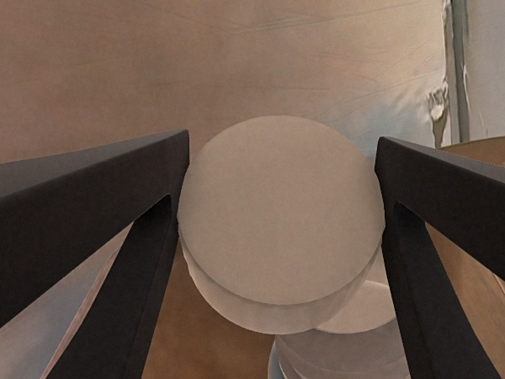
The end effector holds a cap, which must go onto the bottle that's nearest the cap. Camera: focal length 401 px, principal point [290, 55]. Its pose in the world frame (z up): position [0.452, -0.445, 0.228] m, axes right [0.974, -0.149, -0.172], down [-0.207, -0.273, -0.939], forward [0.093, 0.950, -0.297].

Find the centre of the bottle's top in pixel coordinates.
[344, 261]

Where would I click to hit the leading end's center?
[279, 225]

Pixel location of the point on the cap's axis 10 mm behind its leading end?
[281, 201]

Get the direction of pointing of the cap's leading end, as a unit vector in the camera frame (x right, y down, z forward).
[-0.06, 0.77, 0.64]

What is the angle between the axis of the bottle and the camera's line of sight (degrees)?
45°

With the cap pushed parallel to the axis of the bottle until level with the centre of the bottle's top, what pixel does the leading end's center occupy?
[288, 265]

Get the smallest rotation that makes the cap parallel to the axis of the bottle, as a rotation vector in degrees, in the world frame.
[-24, -10, 0]

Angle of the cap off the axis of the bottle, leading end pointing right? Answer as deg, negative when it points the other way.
-11

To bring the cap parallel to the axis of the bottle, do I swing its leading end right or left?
right

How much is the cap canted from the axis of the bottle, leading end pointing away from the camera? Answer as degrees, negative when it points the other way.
+24

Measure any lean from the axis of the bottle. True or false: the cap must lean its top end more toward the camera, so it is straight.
False

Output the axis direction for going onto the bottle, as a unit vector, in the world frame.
[0.00, 0.00, -1.00]

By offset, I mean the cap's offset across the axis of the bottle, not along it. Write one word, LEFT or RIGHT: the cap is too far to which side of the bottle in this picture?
LEFT

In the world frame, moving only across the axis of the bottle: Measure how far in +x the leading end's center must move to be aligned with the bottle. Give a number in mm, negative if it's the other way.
+12

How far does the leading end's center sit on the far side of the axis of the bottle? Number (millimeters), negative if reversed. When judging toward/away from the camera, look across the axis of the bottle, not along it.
+2

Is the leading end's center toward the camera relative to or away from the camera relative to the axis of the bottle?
away

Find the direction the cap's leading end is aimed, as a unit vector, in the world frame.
[-0.16, 0.41, -0.90]

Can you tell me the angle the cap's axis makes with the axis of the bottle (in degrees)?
26°
